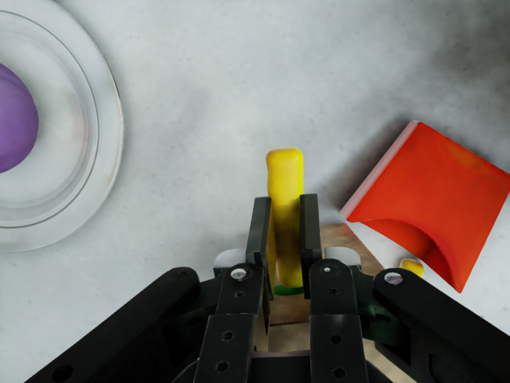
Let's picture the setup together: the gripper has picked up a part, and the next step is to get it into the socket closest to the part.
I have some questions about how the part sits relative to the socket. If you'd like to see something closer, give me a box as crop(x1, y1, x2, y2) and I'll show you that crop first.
crop(200, 160, 360, 320)
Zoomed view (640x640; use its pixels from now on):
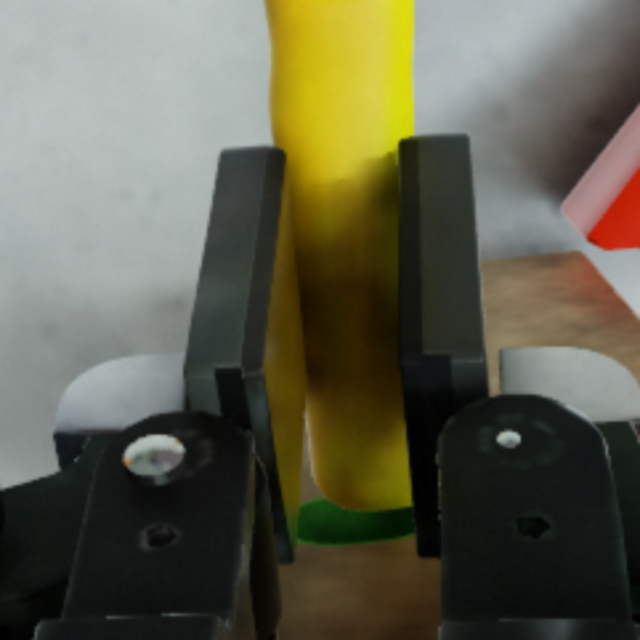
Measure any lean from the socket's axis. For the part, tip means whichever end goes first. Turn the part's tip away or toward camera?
toward
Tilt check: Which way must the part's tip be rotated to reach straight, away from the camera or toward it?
The tip must be rotated 3° toward the camera.
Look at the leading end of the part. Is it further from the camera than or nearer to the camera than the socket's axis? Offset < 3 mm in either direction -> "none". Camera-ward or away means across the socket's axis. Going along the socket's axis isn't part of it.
none
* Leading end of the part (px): (383, 495)
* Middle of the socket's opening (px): (362, 517)
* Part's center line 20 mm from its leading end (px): (366, 303)
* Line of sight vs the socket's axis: 68 degrees
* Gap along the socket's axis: 2.3 mm
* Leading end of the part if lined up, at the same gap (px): (360, 495)
